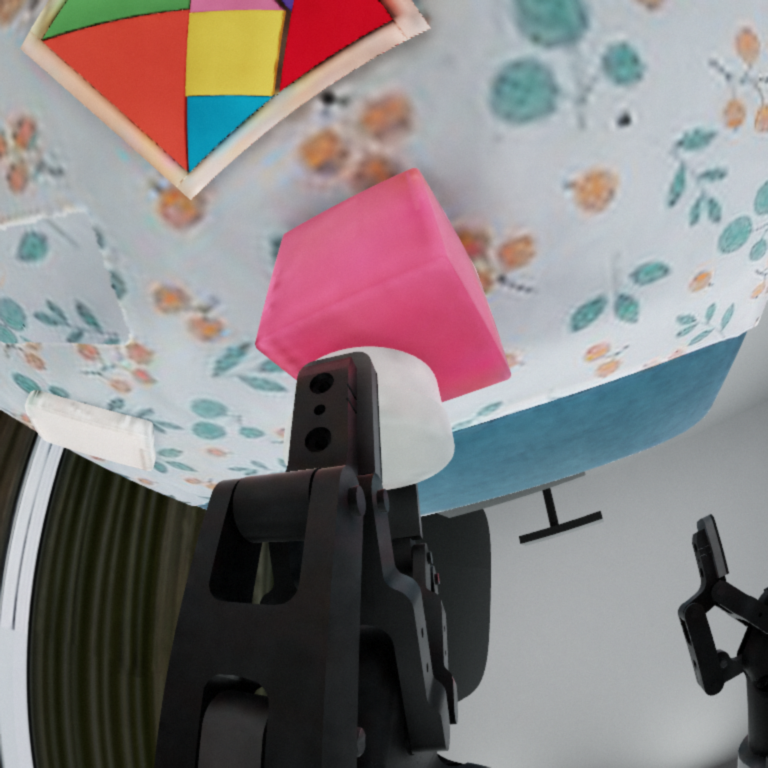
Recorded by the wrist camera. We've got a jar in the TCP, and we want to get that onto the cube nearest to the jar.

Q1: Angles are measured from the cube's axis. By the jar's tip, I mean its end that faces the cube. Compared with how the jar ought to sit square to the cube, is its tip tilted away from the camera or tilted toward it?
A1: Away from the camera
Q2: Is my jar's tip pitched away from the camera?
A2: Yes.
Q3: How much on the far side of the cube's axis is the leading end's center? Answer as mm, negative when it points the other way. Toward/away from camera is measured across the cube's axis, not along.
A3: 10.2
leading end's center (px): (366, 390)
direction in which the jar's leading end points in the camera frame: [-0.07, -0.79, 0.61]
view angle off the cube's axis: 51 degrees
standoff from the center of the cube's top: 3.5 mm
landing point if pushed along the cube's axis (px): (366, 383)
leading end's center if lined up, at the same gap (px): (395, 371)
